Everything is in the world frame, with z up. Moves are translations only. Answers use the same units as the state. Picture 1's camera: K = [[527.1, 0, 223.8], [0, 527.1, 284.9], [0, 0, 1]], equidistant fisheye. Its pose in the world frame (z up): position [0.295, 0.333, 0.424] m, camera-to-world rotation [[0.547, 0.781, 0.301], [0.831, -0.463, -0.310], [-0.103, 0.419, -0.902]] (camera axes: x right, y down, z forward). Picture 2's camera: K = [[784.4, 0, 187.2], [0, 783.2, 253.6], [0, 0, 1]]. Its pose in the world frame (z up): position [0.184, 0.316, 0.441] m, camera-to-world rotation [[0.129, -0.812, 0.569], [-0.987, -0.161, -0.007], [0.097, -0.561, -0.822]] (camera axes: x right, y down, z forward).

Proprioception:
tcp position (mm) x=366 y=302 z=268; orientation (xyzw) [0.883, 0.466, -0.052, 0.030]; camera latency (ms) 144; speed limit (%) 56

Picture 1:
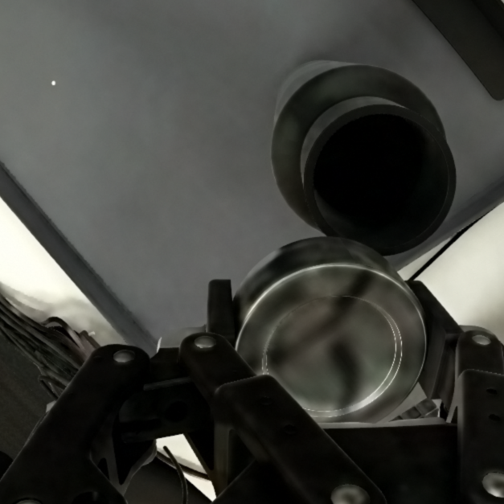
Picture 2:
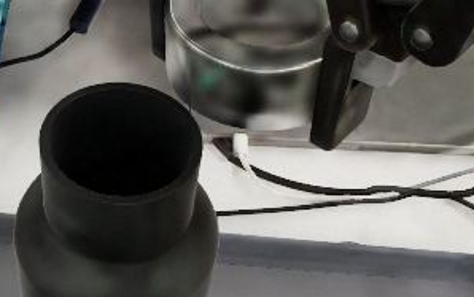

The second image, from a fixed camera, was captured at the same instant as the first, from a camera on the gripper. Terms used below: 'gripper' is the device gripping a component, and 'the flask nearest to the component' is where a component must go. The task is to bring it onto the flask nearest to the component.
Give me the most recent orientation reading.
[0.883, 0.466, -0.052, 0.030]

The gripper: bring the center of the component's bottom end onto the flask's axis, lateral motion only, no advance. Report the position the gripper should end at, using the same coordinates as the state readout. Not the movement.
x=341 y=340 z=268
